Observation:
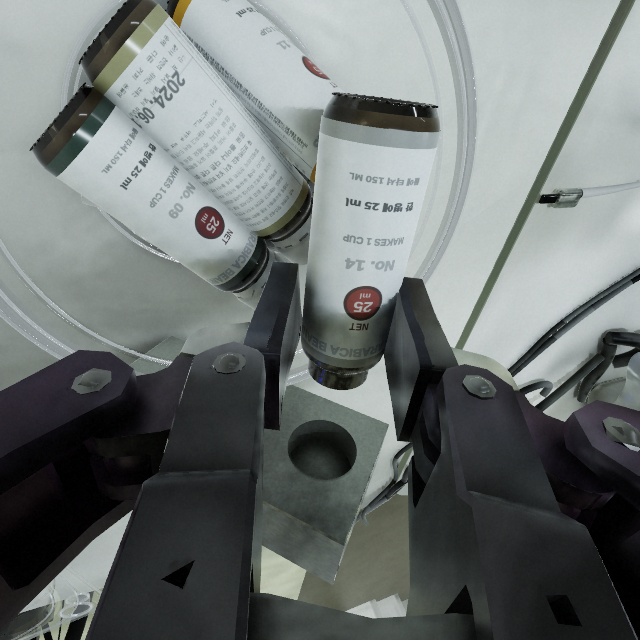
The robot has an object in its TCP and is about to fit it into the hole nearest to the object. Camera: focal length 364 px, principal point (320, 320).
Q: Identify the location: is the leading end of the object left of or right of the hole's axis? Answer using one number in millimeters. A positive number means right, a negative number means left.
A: +1
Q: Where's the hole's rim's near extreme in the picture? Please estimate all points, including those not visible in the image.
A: (316, 479)
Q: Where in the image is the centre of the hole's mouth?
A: (322, 447)
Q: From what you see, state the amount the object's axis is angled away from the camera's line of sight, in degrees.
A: 49
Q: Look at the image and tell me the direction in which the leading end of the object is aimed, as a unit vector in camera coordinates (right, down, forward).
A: [-0.10, 0.83, 0.55]
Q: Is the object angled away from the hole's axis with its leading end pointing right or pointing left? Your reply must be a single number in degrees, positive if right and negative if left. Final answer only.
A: 0
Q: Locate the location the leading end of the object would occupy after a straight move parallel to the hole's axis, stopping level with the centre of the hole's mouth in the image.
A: (323, 447)
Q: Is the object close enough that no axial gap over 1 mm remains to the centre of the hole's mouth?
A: no
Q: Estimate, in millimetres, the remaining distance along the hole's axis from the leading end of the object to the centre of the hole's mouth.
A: 39 mm
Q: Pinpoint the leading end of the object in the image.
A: (337, 368)
